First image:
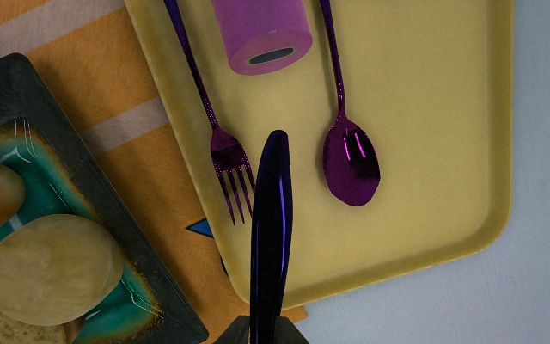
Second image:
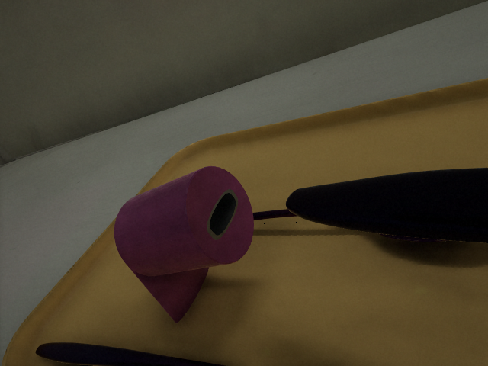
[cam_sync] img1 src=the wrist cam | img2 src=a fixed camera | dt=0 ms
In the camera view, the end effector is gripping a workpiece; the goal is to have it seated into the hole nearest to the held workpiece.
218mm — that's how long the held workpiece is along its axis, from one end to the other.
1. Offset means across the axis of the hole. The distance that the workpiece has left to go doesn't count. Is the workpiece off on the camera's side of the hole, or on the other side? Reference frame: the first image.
the camera's side
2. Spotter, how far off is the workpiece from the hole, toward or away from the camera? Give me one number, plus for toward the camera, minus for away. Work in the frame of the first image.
+1.9 mm
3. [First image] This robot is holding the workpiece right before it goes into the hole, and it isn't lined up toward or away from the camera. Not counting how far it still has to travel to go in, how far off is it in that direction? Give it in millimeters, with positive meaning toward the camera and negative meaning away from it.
+1.9 mm
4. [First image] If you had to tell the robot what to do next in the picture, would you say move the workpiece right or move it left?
I'd say move it right.
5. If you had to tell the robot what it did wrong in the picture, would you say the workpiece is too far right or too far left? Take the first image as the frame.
I'd say it's too far left.
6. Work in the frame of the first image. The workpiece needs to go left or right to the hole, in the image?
Right
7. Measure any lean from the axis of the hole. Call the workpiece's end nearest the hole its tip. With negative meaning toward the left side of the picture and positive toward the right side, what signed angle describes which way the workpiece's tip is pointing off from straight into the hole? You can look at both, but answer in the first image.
+20°
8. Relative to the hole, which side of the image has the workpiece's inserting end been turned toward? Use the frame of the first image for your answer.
Right
